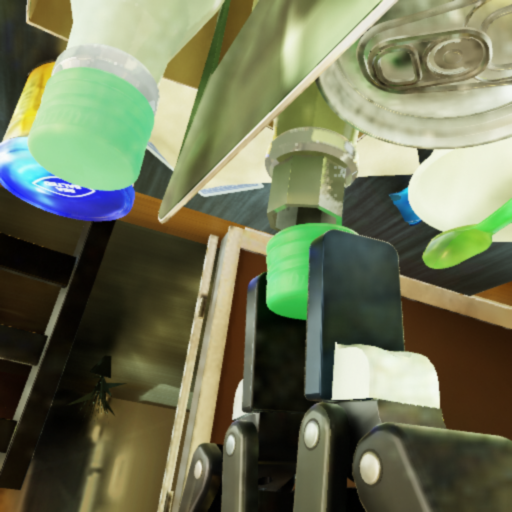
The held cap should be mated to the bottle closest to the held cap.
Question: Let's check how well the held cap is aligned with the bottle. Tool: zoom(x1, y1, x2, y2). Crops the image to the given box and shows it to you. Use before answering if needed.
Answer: zoom(250, 140, 420, 310)
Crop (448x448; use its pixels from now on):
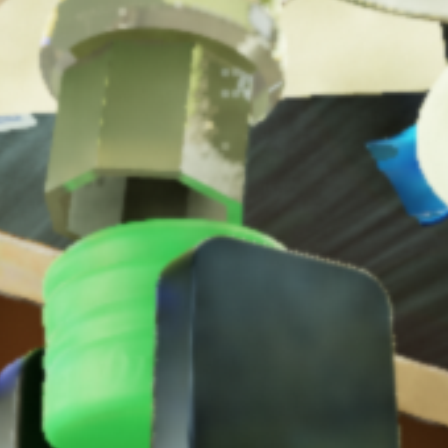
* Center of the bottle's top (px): (144, 218)
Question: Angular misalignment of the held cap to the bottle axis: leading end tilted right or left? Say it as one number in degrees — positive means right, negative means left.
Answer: -6
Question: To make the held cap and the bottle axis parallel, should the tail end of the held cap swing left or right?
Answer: Left
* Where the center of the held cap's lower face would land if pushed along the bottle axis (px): (176, 233)
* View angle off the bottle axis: 62 degrees
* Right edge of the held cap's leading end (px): (302, 267)
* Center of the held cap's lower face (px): (173, 267)
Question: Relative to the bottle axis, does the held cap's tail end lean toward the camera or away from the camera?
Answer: Away
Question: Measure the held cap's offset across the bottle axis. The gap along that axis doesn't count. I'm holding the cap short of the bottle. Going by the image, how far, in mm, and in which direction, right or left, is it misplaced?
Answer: 3.4 mm, right
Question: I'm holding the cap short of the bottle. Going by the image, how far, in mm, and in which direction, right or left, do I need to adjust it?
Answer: 3.4 mm, left
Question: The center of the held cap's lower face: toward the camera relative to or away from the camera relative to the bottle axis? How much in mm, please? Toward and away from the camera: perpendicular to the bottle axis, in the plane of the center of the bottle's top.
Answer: Away, 2.4 mm
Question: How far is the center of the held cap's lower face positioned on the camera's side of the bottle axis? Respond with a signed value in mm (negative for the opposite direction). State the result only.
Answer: -2.4
